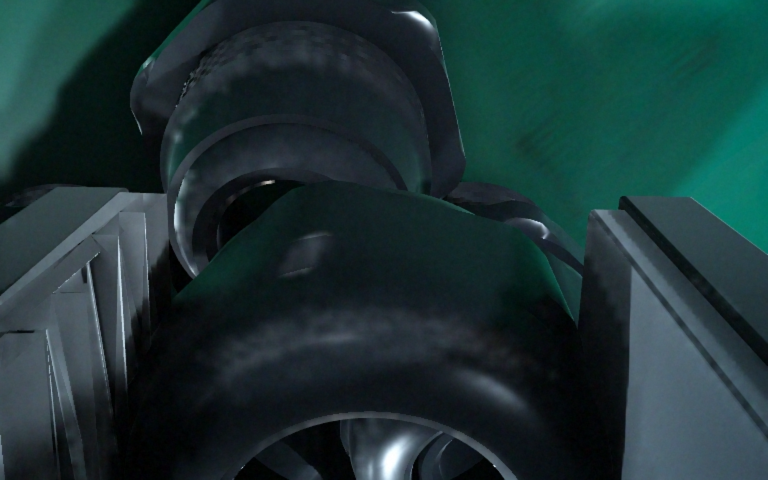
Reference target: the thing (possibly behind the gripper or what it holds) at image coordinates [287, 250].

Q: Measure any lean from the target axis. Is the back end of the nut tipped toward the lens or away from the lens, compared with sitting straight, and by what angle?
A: Toward the lens, 11°
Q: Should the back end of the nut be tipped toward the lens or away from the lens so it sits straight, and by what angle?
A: Away from the lens, 11°
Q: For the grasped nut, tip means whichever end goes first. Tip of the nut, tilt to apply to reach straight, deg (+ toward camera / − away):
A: 11°
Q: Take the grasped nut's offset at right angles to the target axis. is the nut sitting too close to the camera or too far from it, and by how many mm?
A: too far from the camera, 6.4 mm
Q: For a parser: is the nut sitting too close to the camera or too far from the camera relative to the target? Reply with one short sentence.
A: It is too far from the camera.
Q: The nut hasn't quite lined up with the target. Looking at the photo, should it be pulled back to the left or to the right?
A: It should be pulled back to the left.
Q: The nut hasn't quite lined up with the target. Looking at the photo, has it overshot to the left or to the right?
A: It has overshot to the right.
